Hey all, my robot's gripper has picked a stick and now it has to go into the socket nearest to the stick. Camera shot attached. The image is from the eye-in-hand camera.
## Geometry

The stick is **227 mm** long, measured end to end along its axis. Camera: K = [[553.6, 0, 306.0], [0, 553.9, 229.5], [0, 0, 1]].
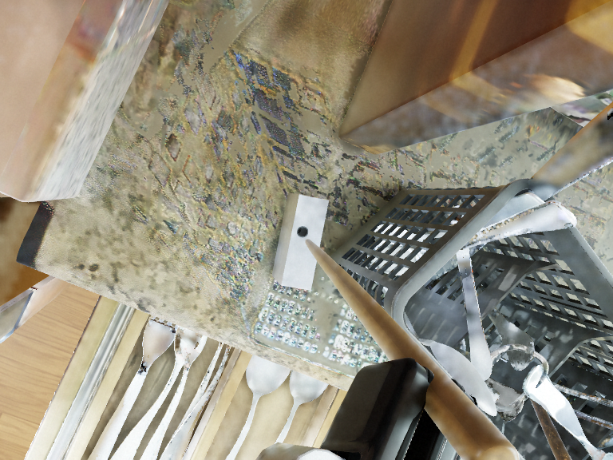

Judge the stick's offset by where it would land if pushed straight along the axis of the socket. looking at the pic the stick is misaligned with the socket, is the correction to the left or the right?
to the right

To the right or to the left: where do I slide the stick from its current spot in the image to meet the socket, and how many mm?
To the right, 3 mm

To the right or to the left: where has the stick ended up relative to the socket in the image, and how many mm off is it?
To the left, 3 mm

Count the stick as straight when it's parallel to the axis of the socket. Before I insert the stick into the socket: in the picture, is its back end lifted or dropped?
Dropped

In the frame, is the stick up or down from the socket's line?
It's down from the line in the frame.

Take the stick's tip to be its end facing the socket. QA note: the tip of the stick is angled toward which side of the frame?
Right

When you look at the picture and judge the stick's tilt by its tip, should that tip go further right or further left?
The tip should go further left.
